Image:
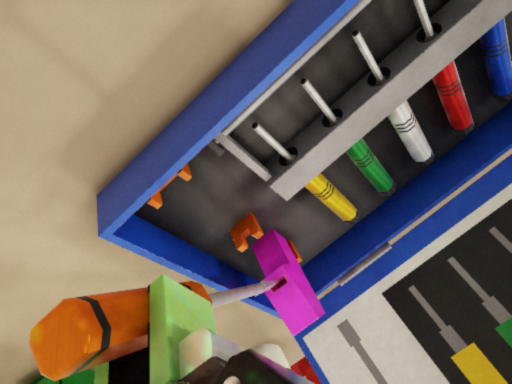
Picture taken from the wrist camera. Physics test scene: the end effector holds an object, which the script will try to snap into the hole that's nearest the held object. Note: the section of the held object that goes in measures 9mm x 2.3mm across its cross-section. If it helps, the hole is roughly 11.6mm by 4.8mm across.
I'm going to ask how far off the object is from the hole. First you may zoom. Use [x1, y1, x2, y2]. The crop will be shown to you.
[210, 230, 310, 330]
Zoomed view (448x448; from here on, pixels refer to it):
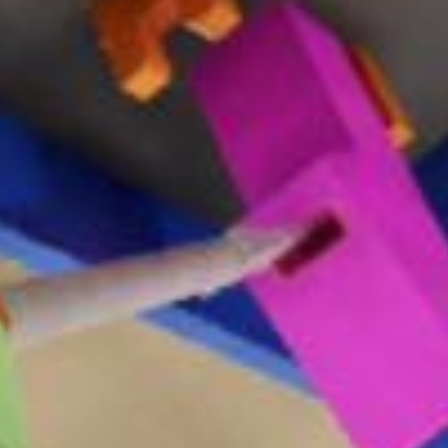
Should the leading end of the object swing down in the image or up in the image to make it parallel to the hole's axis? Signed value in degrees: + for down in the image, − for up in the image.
0
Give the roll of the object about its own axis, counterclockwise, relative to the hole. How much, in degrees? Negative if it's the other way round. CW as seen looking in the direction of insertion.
0
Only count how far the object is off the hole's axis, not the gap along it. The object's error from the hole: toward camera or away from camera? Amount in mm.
Away from camera, 2.8 mm.
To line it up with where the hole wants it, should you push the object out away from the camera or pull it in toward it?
Pull in
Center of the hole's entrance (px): (306, 242)
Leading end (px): (281, 246)
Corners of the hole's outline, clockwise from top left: (265, 251), (327, 203), (347, 232), (285, 280)
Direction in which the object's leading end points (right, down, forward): [0.36, 0.14, 0.92]
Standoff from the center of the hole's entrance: 2.4 mm
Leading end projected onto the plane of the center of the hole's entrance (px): (287, 244)
